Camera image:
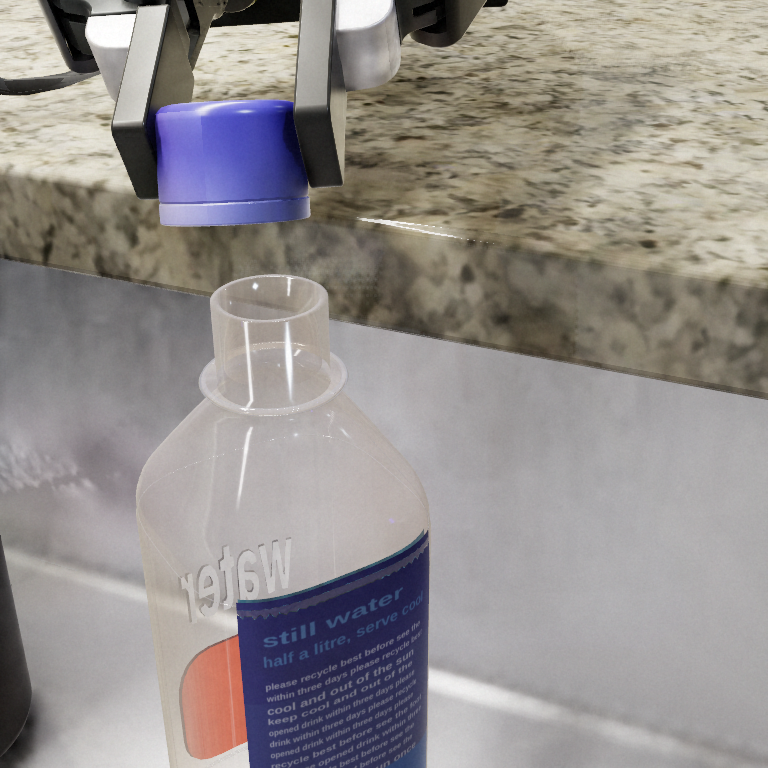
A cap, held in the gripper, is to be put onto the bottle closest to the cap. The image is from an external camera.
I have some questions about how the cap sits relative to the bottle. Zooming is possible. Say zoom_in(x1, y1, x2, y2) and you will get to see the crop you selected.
zoom_in(70, 30, 420, 380)
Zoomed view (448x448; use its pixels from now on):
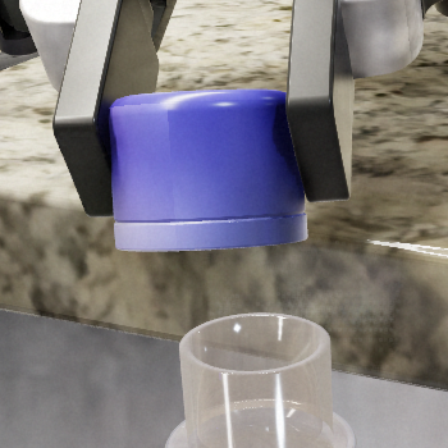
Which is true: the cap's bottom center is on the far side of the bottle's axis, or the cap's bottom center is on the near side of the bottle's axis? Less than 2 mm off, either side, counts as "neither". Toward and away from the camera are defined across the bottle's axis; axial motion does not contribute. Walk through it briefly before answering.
Bottom at (212, 244), bottle at (255, 342)
Gap along the axis ≈ 18.1 mm
Pushed straight on, it lands at (219, 346)
Its miss has a component of 1.8 px to the near side
Scale that way ≈ 2.49 px/mm
Offset = 1.8 / 2.49 = 0.7 mm
Final answer: neither
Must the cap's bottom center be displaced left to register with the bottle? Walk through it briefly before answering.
Bottom at (212, 244), bottle at (255, 342)
Gap along the axis ≈ 18.1 mm
Pushed straight on, it lands at (219, 346)
Its miss has a component of 35.5 px left
Scale that way ≈ 6.03 px/mm
Offset = 35.5 / 6.03 = 5.9 mm
Final answer: no
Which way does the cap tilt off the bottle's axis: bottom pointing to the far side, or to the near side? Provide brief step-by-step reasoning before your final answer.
If it were straight, the cap would be seen about 69° from end-on
It's seen about 87° from end-on
Its top leans 87 - 69 = 18° to the far side, so its bottom points to the near side
Final answer: near side
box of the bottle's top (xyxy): [179, 312, 330, 375]
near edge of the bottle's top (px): (258, 375)
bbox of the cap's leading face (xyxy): [116, 236, 307, 251]
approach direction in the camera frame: [0.01, 0.88, 0.48]
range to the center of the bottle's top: 24.9 cm
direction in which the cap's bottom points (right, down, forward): [0.04, 0.98, 0.20]
